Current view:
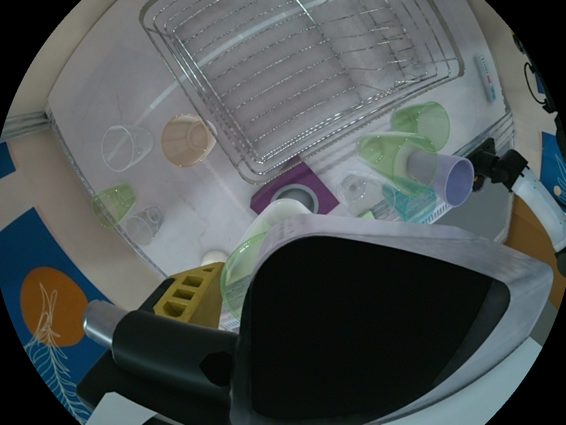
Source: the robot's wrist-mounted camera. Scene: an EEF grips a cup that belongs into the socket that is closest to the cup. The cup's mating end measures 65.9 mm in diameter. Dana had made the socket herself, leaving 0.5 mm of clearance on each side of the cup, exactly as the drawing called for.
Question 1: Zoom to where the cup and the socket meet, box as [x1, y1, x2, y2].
[220, 140, 370, 290]
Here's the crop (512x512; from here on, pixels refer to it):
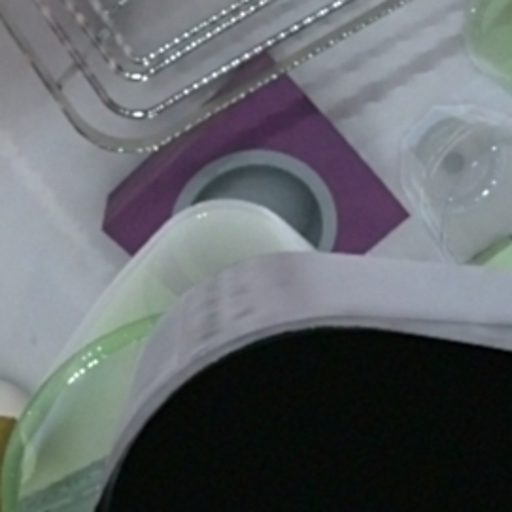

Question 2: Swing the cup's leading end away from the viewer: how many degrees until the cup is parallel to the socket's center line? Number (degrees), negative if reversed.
-11.1

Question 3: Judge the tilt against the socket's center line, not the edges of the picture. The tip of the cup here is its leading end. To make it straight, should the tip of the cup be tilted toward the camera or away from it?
The tip should be tilted 11.1° toward the camera.

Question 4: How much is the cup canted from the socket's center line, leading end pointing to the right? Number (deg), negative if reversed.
1.8

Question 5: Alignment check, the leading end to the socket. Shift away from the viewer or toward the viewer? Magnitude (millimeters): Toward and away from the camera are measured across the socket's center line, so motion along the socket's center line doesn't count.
away, 22 mm

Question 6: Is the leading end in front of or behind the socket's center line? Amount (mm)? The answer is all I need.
in front, 22 mm
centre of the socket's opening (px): (254, 230)
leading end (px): (226, 280)
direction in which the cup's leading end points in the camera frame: [0.00, -0.26, 0.96]
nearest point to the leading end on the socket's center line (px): (281, 320)
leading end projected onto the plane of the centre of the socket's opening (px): (210, 197)
